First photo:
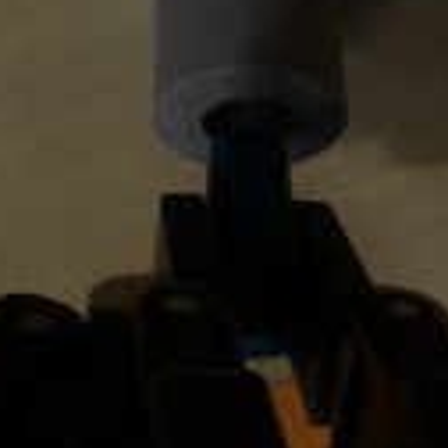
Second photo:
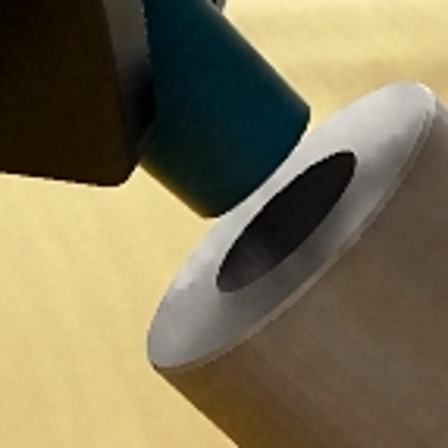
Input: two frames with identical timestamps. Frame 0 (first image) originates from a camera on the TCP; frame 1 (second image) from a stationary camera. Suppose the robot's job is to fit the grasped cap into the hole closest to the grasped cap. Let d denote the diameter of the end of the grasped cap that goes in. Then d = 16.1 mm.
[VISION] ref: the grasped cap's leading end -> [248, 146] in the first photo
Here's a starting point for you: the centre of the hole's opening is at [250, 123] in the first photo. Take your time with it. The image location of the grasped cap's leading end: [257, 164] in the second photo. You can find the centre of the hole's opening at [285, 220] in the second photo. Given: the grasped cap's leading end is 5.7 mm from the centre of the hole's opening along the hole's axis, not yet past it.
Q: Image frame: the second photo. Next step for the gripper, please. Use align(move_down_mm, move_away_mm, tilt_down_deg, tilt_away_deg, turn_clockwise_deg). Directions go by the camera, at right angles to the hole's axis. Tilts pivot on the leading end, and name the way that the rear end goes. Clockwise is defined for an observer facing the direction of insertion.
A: align(1.9, 0.7, -1, -1, 0)
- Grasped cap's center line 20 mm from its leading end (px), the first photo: [249, 254]
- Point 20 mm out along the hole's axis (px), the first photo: [251, 226]
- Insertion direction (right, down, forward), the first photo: [0.06, -0.93, 0.36]
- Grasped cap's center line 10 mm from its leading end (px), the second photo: [177, 88]
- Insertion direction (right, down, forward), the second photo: [0.65, 0.69, 0.32]
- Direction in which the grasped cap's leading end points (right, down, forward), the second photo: [0.67, 0.68, 0.30]
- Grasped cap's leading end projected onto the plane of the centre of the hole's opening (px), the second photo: [302, 206]
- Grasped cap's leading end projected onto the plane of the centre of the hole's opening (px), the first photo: [247, 118]
